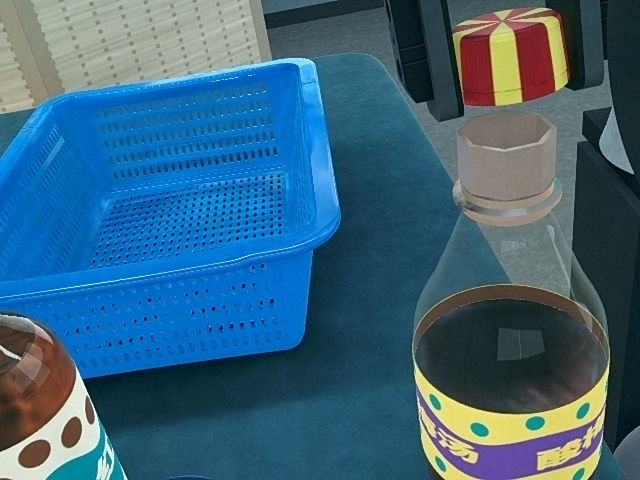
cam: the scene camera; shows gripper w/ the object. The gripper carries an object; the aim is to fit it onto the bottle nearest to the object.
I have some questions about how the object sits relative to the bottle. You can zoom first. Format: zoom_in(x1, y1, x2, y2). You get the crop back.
zoom_in(400, 0, 640, 240)
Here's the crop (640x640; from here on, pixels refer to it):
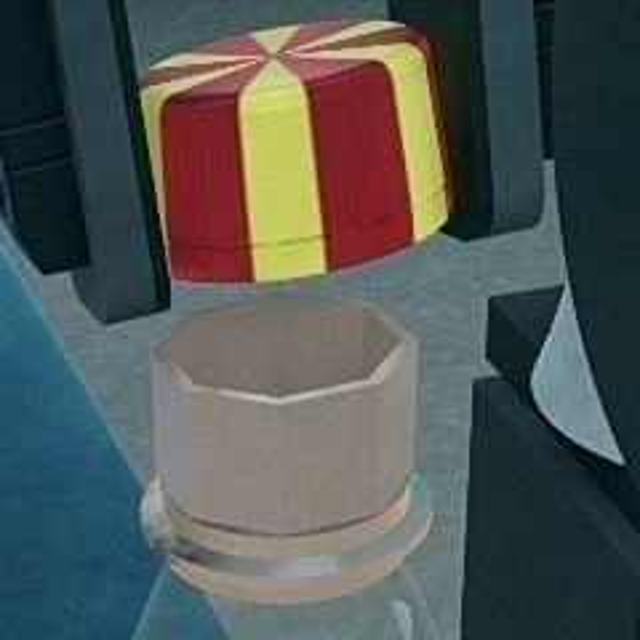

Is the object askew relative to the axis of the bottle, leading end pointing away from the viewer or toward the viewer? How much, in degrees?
Toward, 5°

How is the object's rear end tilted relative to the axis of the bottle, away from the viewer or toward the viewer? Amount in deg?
Away, 5°

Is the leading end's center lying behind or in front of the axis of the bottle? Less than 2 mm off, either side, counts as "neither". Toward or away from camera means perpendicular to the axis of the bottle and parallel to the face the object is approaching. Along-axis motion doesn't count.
Behind

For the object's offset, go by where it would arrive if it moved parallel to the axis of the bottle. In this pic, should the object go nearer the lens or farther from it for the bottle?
Nearer

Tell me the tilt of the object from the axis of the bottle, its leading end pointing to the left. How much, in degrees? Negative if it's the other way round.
-5

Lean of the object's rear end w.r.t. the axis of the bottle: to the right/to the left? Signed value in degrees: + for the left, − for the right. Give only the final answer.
5
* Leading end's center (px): (291, 230)
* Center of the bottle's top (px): (281, 345)
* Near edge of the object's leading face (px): (291, 280)
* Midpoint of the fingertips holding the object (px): (288, 200)
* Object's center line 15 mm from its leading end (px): (276, 86)
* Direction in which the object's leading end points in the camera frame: [0.22, 0.87, 0.44]
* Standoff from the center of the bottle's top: 8 mm
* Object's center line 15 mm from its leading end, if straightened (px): (290, 88)
